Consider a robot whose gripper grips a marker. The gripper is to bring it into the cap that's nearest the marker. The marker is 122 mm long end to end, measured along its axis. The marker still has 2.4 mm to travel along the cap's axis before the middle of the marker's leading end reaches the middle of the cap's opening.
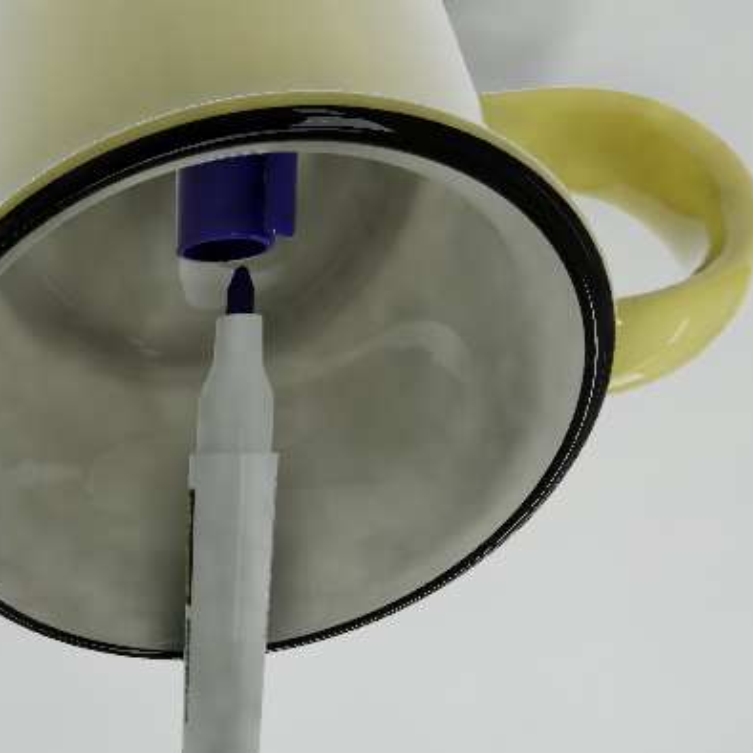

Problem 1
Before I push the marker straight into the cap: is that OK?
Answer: No. Shift the marker 2.8 mm left. Then guide it straight in.
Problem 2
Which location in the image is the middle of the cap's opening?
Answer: (224, 250)
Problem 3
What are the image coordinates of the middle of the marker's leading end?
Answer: (241, 265)
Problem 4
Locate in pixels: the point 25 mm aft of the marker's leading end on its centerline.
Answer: (234, 431)
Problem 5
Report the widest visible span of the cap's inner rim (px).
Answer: 84
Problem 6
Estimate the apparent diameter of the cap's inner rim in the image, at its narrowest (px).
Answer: 22
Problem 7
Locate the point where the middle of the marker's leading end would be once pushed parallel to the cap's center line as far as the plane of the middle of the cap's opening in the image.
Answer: (242, 248)
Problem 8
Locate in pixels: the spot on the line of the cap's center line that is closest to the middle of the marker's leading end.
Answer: (224, 267)
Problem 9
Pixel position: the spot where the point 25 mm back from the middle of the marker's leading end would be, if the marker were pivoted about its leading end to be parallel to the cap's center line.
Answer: (236, 431)
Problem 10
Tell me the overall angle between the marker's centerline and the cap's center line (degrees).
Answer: 1.7
